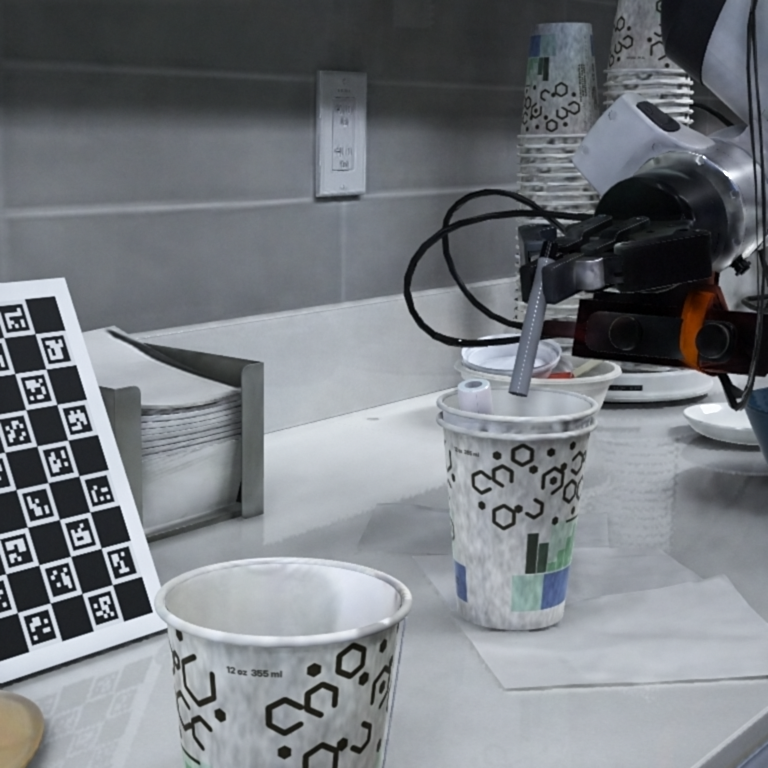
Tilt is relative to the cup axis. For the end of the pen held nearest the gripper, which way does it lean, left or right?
right
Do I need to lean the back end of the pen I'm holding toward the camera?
Yes.
